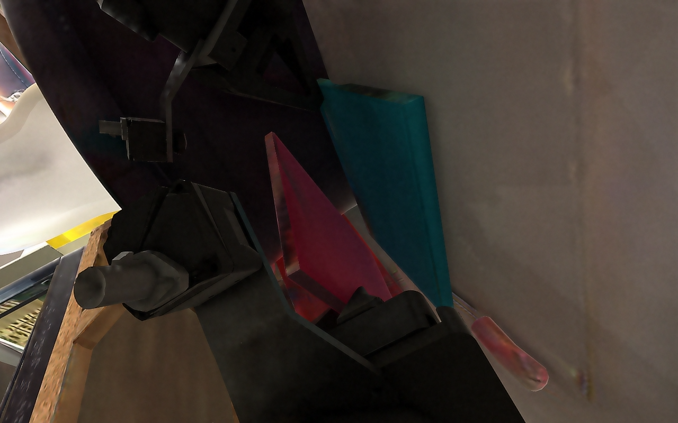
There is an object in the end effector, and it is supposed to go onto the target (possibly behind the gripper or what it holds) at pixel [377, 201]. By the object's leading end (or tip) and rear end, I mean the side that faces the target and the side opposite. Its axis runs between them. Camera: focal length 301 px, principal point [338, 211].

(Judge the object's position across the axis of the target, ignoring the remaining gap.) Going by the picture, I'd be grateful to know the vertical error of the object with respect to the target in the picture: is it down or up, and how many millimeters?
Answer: Down, 30 mm

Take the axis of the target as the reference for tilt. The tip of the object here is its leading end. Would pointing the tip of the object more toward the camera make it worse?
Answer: Yes

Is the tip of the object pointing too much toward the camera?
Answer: Yes
